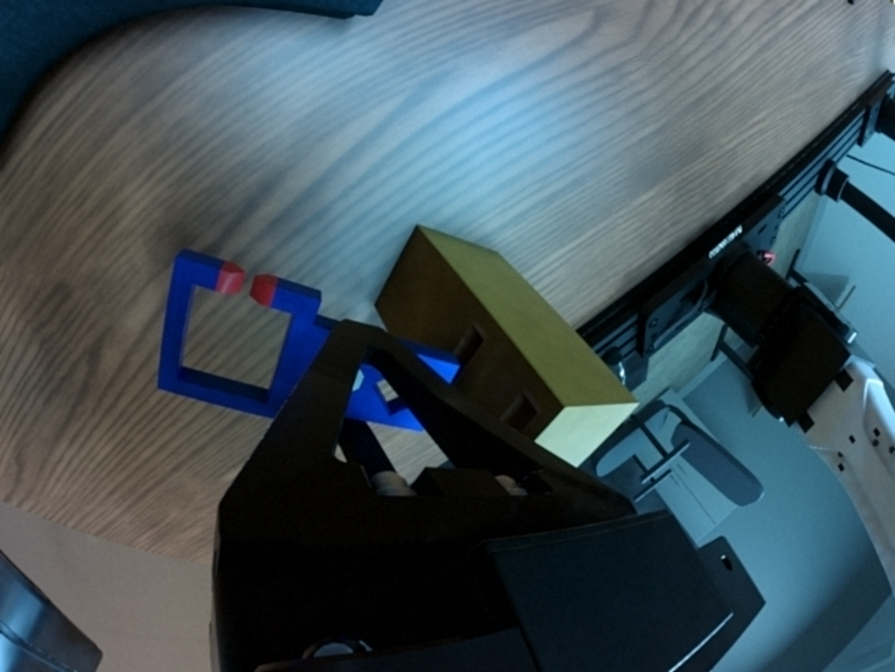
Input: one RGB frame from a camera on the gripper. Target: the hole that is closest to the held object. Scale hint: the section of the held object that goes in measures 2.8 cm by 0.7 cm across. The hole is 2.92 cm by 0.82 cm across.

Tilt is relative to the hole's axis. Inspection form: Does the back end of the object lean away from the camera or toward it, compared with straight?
The back end leans 11.5° away from the camera.
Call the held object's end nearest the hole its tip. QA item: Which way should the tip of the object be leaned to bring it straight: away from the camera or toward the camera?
The tip should be leaned 11.5° away from the camera.
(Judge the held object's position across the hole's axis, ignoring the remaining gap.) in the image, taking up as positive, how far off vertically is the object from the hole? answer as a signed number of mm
-10.1 mm
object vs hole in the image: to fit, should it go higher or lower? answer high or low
high
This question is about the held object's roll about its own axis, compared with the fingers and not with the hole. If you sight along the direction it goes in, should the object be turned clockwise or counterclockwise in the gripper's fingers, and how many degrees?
Clockwise, 7.2 degrees
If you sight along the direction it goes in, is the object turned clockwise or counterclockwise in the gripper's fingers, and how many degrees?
Counterclockwise, 7.2 degrees
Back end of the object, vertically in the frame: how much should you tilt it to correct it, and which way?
9.5°, down
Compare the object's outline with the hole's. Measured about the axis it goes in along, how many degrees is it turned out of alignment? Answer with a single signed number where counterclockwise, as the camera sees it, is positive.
+7.8 degrees
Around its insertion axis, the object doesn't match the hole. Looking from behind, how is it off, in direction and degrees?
Counter-clockwise by 7.8°
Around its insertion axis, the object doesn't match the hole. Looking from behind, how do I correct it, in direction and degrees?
Clockwise by 7.8°
